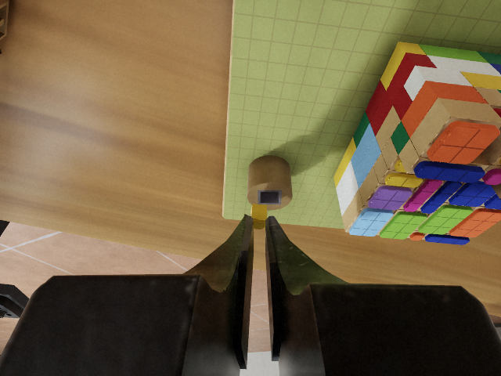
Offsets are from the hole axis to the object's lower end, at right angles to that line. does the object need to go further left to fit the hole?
no

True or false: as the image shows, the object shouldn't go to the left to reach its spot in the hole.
True

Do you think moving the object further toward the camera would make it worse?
No
